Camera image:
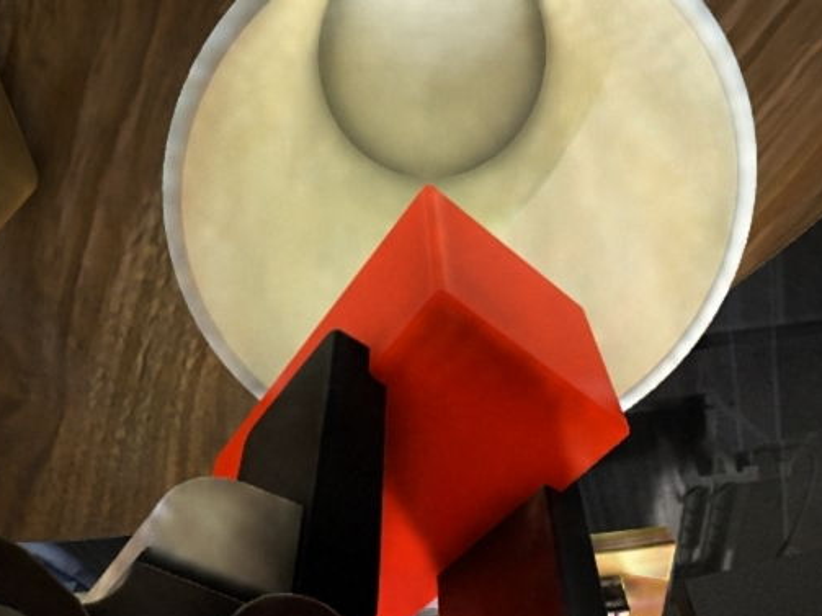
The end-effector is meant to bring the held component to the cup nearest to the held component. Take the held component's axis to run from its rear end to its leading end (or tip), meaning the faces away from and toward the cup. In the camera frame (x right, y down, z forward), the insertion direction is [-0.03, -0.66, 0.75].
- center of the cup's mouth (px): (461, 252)
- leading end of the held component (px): (388, 387)
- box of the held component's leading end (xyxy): [212, 180, 589, 532]
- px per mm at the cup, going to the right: 6.6
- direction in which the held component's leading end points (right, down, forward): [-0.04, -0.67, 0.75]
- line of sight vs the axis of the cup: 26°
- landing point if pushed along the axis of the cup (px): (388, 343)

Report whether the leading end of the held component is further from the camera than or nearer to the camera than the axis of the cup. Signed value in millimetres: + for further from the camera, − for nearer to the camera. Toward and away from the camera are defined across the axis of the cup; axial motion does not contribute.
15

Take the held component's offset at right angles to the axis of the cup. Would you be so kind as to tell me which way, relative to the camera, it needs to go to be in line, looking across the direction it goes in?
Toward the camera

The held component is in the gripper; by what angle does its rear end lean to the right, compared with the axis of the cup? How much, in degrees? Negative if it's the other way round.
1
